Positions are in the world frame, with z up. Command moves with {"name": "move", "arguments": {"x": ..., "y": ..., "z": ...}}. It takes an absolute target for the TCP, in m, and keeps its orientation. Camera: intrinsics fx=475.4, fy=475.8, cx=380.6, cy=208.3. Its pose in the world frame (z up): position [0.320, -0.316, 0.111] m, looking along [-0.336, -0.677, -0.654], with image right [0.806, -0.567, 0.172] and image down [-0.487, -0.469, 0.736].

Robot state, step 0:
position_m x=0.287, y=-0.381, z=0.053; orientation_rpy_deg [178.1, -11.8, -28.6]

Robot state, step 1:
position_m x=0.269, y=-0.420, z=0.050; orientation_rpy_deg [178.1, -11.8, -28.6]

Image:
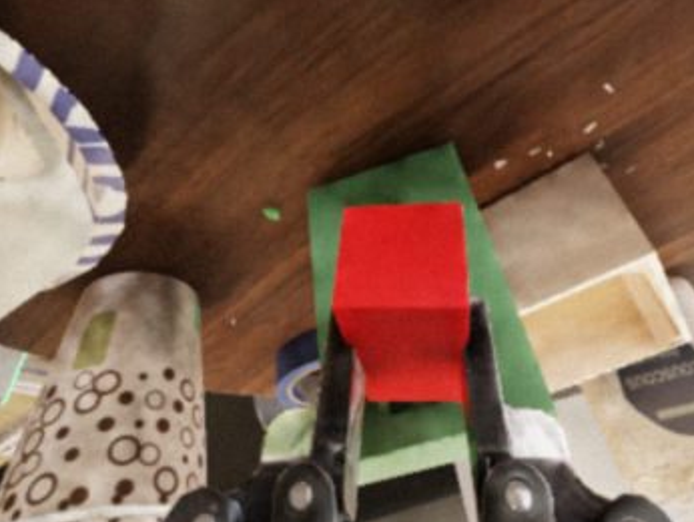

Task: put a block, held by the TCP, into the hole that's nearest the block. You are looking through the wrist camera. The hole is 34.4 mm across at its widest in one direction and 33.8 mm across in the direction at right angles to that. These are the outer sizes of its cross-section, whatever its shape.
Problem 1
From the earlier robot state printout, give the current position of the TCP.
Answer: x=0.269, y=-0.420, z=0.050

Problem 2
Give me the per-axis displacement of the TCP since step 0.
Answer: x=-0.018, y=-0.039, z=-0.003
